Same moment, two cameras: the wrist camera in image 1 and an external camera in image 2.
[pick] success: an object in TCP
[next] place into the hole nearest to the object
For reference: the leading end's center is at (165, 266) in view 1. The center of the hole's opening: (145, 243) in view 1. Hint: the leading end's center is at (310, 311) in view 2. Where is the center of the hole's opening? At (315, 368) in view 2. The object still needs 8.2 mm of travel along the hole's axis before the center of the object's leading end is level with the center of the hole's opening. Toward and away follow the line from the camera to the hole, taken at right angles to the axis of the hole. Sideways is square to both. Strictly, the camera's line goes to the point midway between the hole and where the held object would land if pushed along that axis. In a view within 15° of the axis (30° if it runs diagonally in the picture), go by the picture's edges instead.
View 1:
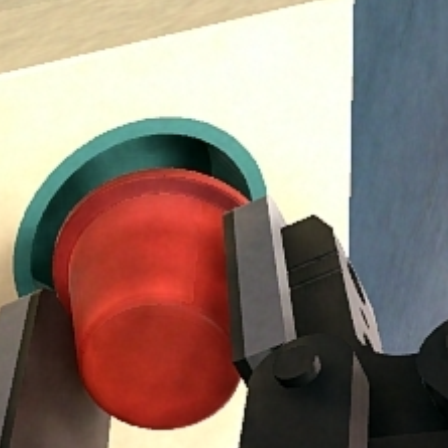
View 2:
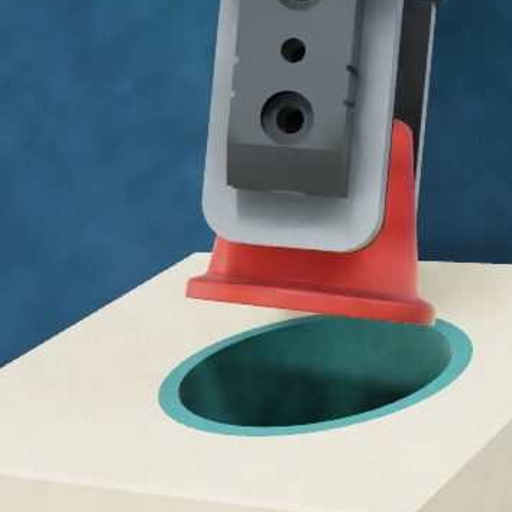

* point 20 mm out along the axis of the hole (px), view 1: (198, 310)
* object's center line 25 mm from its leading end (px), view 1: (160, 364)
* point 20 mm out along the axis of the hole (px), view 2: (291, 228)
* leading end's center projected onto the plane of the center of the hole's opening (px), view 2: (319, 368)
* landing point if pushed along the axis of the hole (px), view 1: (144, 240)
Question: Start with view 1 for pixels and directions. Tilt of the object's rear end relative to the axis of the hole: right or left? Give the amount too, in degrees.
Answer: left, 20 deg
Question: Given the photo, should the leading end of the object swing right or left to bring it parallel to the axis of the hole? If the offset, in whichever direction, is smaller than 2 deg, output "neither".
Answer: left
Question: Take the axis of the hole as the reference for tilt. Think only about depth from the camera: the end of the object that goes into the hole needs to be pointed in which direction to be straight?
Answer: Toward the camera
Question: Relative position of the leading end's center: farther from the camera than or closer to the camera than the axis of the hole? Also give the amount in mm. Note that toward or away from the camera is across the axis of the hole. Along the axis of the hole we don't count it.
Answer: closer, 0.6 mm
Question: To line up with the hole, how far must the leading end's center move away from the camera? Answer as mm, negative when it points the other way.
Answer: 0.6
